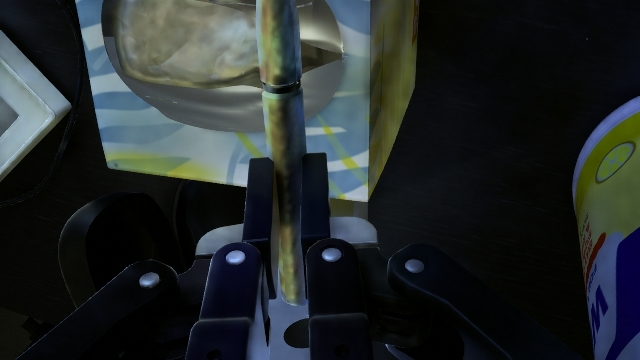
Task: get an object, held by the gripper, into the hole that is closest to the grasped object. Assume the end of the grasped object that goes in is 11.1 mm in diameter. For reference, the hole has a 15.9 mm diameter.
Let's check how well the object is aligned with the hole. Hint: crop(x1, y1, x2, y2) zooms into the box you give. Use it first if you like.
crop(170, 120, 410, 360)
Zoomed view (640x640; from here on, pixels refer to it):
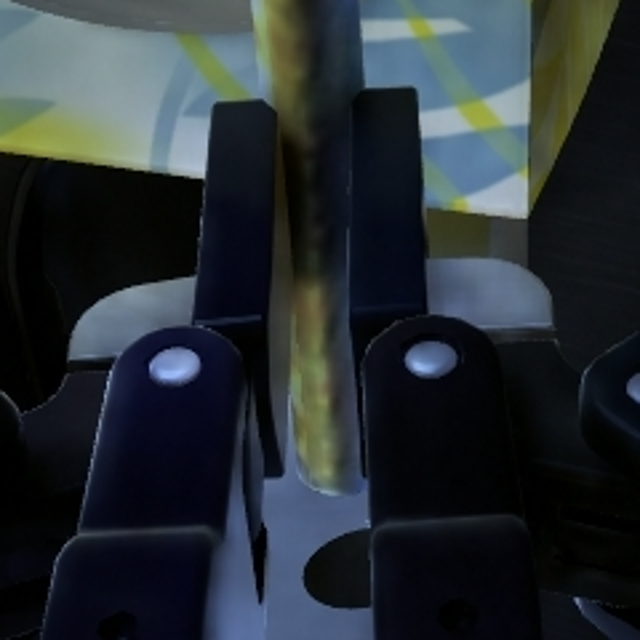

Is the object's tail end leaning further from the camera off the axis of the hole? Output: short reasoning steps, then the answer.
If it were straight, the object would be seen about 56° from end-on
It's seen about 49° from end-on
Its tail end leans 56 - 49 = 7° nearer to the camera, so its leading end points further from the camera
Answer: no

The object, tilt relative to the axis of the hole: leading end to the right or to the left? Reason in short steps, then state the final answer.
Leading end at (342, 470)
50 mm back along its center line: (314, 114)
If it were straight, that would be at (259, 98)
The difference has a component of 49.5 px to the right
At about 9.22 px/mm, that's 49.5 / 9.22 = 5.4 mm
Its tail end leans asin(5.4 / 50) = 6° that way, so its leading end points to the left
Answer: left

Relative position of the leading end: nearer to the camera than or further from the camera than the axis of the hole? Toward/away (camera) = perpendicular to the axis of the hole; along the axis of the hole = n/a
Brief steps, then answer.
Leading end at (342, 470), hole at (364, 567)
Gap along the axis ≈ 16.9 mm
Pushed straight in, it lands at (367, 580)
Its miss has a component of 13.6 px nearer to the camera
Scale that way ≈ 4.92 px/mm
Offset = 13.6 / 4.92 = 2.8 mm
Answer: nearer

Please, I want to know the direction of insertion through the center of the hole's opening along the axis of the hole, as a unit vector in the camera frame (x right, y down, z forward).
[0.17, 0.89, 0.42]

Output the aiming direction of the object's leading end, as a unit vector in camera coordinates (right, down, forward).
[0.04, 0.86, 0.52]

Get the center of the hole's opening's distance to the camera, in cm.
23.1 cm
